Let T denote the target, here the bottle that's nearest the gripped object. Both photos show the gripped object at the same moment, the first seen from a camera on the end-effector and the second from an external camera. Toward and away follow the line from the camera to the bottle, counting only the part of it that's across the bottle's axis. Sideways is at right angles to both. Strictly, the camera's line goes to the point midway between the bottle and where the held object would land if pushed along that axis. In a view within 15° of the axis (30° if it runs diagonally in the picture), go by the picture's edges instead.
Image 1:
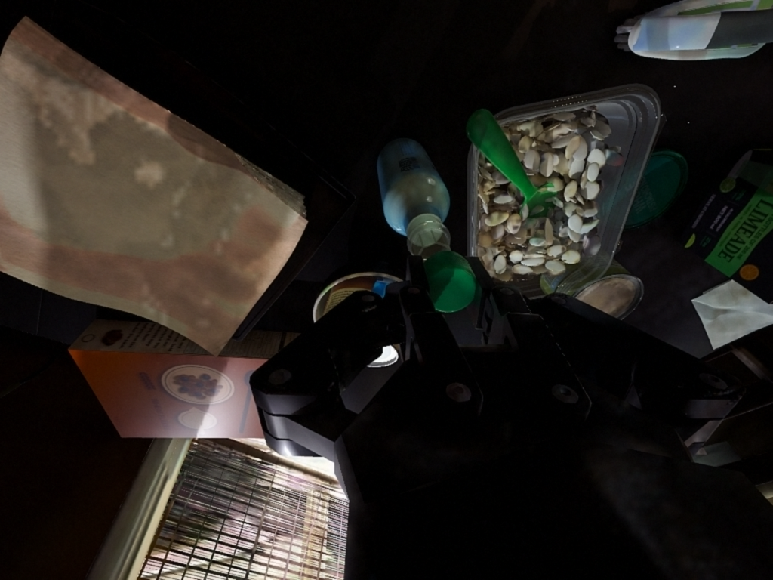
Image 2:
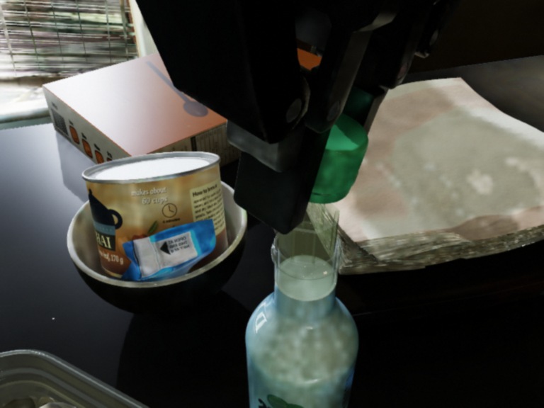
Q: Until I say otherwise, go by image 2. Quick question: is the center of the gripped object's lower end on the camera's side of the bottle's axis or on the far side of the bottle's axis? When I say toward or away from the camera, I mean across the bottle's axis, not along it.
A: camera's side

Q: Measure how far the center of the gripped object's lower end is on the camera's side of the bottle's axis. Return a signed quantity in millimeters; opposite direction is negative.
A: +2.2

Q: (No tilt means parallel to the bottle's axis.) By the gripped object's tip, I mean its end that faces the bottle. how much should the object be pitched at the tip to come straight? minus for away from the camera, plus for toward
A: +2.0°
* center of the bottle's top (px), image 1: [434, 257]
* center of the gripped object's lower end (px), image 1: [444, 273]
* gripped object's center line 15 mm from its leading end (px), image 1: [449, 287]
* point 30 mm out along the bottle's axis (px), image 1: [446, 292]
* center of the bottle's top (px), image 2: [309, 213]
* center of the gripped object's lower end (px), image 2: [311, 177]
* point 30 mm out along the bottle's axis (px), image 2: [314, 134]
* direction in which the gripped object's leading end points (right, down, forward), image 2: [-0.20, 0.74, 0.65]
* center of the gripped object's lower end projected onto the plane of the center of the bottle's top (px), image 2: [308, 217]
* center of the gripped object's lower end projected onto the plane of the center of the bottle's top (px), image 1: [438, 256]
